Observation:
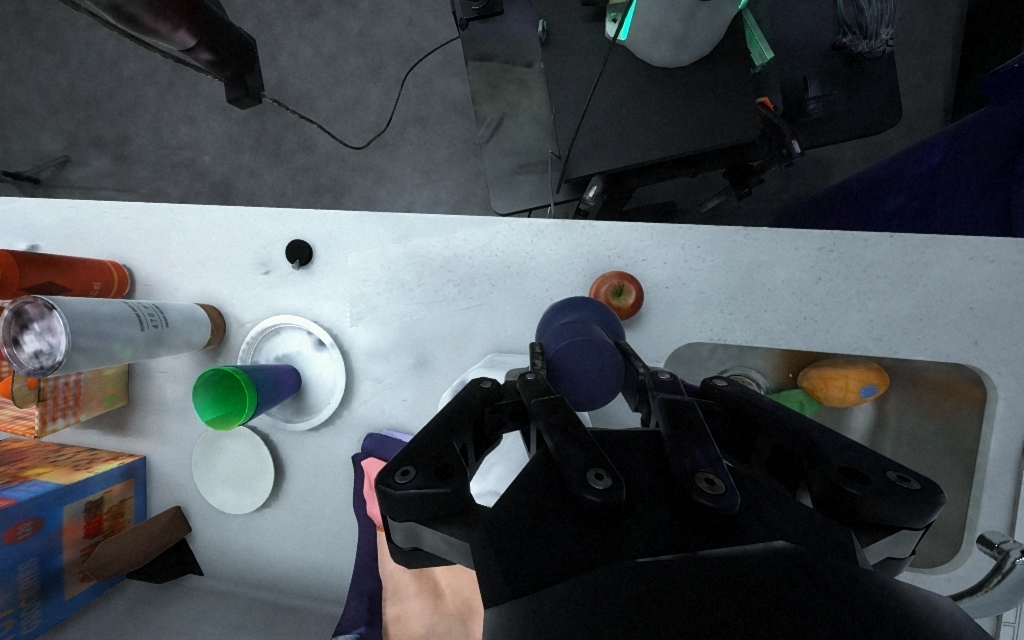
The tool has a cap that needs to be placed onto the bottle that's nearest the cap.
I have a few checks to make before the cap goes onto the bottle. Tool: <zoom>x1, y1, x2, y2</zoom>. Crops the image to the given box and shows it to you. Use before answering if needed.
<zoom>510, 290, 650, 430</zoom>
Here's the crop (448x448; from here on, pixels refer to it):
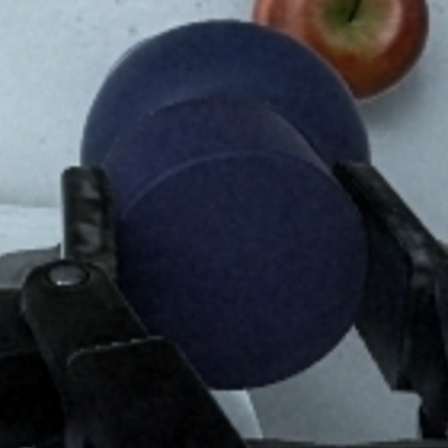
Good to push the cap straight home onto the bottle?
No. Swing the cap's rear end 5° left and 15° up in the image, pivoting on its leading end. Shift the cap 10 mm right. Then guide it straight on.
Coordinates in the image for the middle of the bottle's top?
(245, 188)
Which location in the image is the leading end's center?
(206, 205)
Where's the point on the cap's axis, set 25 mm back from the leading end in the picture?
(232, 269)
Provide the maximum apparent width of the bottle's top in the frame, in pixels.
182 px
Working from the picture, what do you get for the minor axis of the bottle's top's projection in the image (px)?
174 px
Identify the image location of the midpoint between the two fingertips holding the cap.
(212, 210)
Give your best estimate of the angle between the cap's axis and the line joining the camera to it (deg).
26°
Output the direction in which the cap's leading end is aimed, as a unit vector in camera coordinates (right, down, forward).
[0.03, -0.30, 0.95]
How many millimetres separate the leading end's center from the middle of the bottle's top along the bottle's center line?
Hard to tell from nearly end-on: roughly 12 to 34 mm. A side view would settle it.
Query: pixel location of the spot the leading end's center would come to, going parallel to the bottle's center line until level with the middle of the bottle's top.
(196, 186)
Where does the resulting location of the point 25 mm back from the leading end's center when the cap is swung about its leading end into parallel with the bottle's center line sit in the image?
(220, 231)
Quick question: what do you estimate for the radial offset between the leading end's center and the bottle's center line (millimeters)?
10 mm
